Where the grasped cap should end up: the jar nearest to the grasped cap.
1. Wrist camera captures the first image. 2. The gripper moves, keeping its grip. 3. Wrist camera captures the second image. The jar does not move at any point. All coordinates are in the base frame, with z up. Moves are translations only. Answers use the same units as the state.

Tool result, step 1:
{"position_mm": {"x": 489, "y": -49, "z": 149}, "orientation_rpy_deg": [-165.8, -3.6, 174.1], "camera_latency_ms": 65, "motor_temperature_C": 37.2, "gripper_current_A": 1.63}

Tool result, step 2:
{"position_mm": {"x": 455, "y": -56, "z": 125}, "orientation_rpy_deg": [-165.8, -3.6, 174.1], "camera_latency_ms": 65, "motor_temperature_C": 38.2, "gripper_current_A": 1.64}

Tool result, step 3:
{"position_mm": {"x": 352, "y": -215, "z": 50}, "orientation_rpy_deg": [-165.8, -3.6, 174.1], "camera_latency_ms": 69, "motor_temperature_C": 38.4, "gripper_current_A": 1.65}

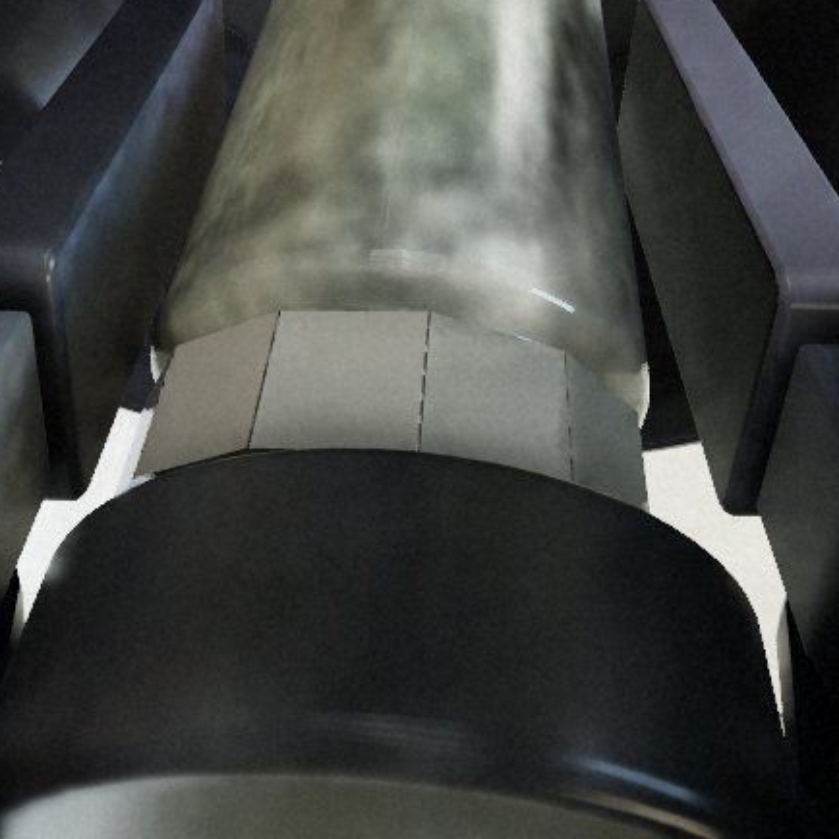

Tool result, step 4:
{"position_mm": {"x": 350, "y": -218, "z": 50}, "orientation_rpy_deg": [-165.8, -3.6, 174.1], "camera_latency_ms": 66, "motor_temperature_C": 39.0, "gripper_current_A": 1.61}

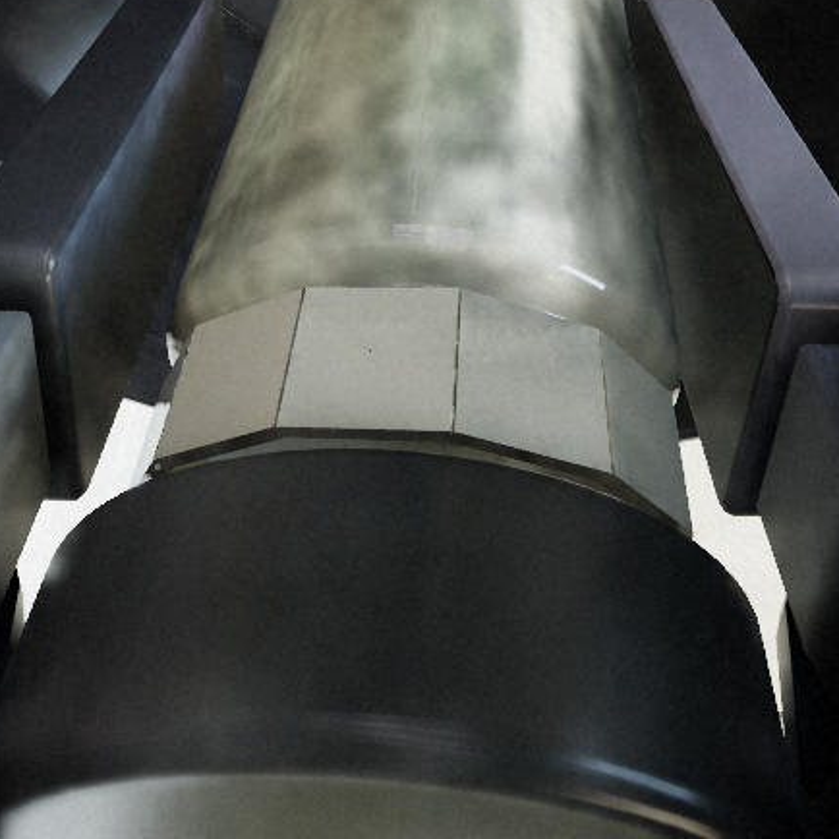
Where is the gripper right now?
{"x": 350, "y": -218, "z": 50}
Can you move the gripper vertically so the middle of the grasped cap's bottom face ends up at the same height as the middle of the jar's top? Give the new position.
{"x": 350, "y": -218, "z": 46}
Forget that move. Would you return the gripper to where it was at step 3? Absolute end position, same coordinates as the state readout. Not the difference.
{"x": 352, "y": -215, "z": 50}
